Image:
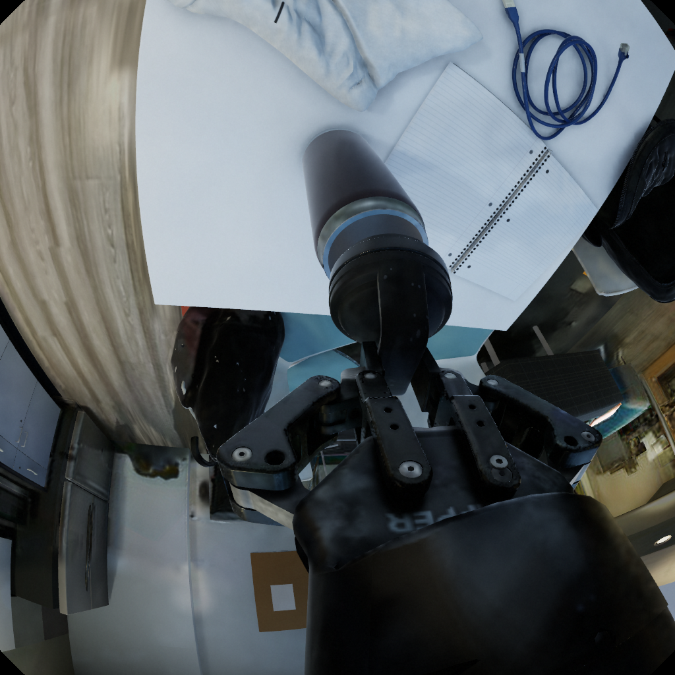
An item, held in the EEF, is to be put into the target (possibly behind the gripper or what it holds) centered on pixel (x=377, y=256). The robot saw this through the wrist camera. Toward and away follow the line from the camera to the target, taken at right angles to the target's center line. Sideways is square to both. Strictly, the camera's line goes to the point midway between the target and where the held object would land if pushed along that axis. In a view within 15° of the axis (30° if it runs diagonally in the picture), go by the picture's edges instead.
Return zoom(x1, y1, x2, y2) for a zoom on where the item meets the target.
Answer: zoom(280, 180, 530, 430)
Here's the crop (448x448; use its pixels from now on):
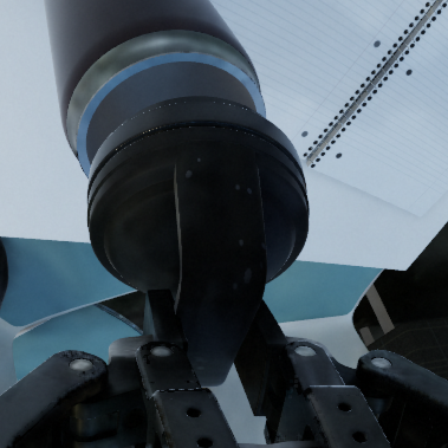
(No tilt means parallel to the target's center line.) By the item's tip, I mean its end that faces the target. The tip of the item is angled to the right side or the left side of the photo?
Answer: It is angled to the right side.
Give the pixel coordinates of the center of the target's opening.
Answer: (174, 137)
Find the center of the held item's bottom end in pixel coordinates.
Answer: (195, 172)
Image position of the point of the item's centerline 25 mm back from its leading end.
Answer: (198, 222)
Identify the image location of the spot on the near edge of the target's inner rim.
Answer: (145, 67)
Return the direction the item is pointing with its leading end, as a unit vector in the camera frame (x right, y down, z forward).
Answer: [0.06, -0.81, 0.58]
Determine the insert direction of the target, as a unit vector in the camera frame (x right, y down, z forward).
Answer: [-0.14, -0.78, 0.62]
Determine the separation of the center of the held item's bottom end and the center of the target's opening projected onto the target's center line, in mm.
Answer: 22 mm
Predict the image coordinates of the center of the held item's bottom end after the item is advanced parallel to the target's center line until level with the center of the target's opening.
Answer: (181, 136)
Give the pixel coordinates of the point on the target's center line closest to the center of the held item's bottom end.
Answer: (187, 173)
